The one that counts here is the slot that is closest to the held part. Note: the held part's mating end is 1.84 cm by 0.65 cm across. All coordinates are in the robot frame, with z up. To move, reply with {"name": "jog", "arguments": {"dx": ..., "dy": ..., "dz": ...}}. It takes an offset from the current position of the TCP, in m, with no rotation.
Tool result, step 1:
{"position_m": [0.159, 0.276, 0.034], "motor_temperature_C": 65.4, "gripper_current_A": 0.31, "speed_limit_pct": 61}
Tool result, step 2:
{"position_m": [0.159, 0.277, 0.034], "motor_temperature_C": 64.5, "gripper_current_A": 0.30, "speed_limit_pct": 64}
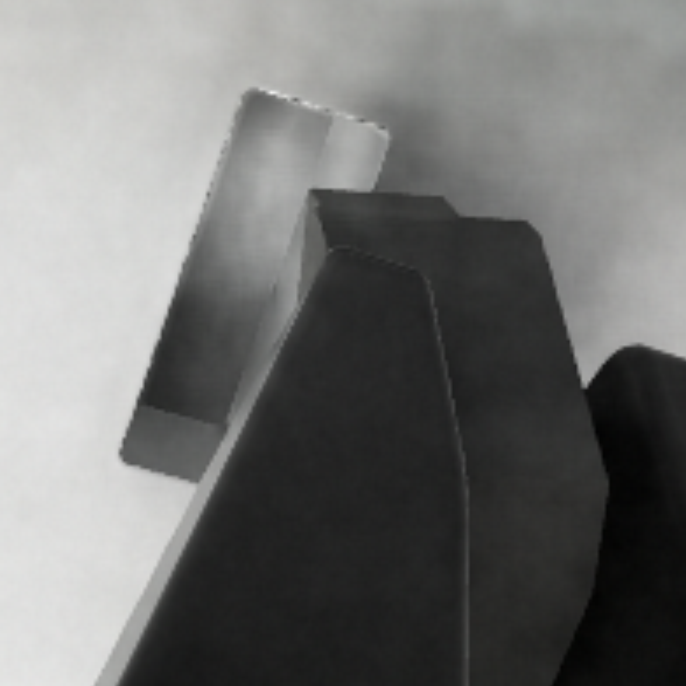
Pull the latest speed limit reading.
64%
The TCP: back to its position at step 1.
{"name": "jog", "arguments": {"dx": 0.000, "dy": -0.001, "dz": 0.000}}
